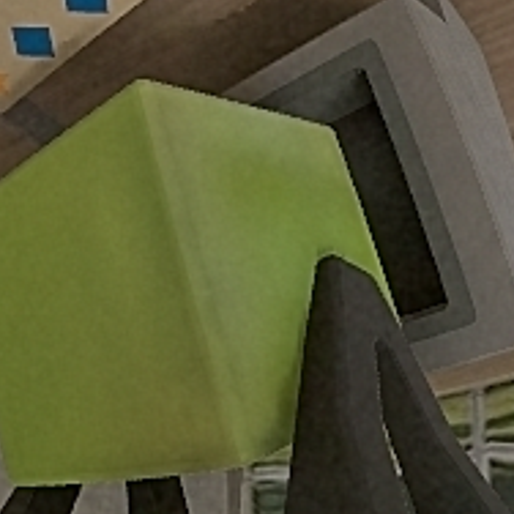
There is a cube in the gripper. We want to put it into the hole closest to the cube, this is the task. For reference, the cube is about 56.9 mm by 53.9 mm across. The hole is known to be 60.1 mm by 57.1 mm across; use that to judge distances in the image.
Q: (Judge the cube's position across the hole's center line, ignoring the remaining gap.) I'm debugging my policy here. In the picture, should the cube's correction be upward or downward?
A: Upward
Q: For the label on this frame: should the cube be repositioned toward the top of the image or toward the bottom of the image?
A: Top
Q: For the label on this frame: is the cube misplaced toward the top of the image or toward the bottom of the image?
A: Bottom
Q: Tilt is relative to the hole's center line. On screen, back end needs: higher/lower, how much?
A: Lower, 2°
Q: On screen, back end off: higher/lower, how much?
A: Higher, 2°
